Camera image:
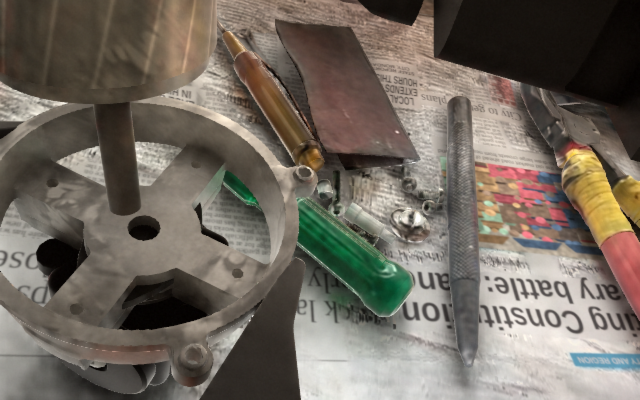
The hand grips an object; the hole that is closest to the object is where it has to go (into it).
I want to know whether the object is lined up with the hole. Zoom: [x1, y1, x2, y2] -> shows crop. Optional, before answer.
[20, 90, 210, 280]
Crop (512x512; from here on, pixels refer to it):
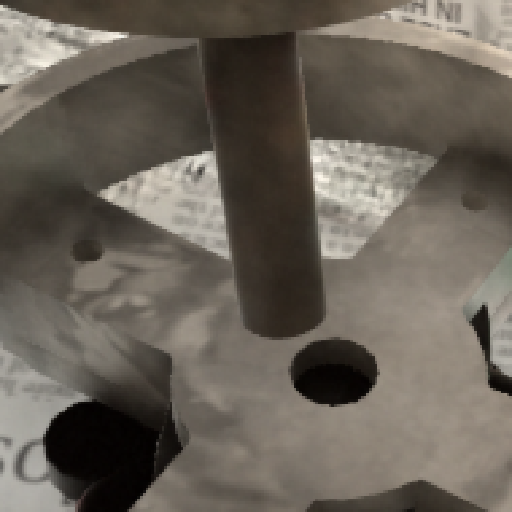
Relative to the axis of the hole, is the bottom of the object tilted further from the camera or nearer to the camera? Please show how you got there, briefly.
If it were straight, the object would be seen about 39° from end-on
It's seen about 51° from end-on
Its top leans 51 - 39 = 12° further from the camera, so its bottom points nearer to the camera
So: Nearer
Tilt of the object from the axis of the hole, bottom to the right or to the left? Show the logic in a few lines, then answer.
Bottom at (284, 311)
20 mm back along its center line: (259, 129)
If it were straight, that would be at (285, 161)
The difference has a component of 28.1 px to the left
At about 12.57 px/mm, that's 28.1 / 12.57 = 2.2 mm
Its top leans asin(2.2 / 20) = 6° that way, so its bottom points to the right
So: Right
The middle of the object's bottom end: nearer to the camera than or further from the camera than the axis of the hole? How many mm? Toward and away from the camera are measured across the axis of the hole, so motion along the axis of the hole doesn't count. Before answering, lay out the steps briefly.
Bottom at (284, 311), hole at (334, 371)
Gap along the axis ≈ 10.2 mm
Pushed straight in, it lands at (283, 377)
Its miss has a component of 6.7 px nearer to the camera
Scale that way ≈ 8.16 px/mm
Offset = 6.7 / 8.16 = 0.8 mm
So: 0.8 mm nearer
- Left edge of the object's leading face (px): (239, 314)
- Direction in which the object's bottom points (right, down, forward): [-0.11, 0.78, 0.61]
